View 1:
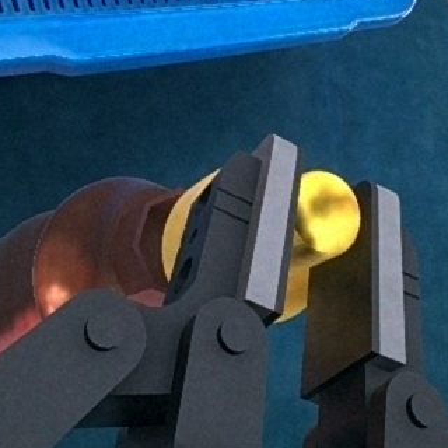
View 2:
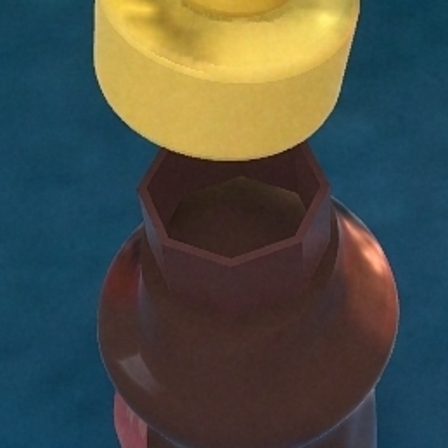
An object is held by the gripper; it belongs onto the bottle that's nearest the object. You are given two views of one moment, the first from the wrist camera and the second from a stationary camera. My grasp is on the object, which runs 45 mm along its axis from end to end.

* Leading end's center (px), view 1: [231, 250]
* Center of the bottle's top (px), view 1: [185, 244]
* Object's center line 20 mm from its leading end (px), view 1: [267, 235]
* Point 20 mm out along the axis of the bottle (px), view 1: [226, 226]
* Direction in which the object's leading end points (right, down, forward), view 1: [-0.45, 0.37, 0.81]
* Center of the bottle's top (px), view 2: [234, 185]
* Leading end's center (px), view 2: [218, 72]
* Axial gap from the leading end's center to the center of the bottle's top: 19.4 mm
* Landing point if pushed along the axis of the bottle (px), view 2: [227, 157]
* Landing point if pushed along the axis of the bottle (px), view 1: [190, 266]

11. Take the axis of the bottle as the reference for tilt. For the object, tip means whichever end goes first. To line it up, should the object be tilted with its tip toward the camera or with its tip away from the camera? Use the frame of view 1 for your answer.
Tilt it 10° with its tip toward the camera.

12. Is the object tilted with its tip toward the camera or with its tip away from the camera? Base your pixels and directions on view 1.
It's tilted 10° with its tip away from the camera.

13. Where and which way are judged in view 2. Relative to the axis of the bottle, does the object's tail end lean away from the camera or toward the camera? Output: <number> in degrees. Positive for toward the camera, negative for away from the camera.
-1

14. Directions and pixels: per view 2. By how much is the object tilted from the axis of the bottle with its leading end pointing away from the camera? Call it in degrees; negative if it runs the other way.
-1
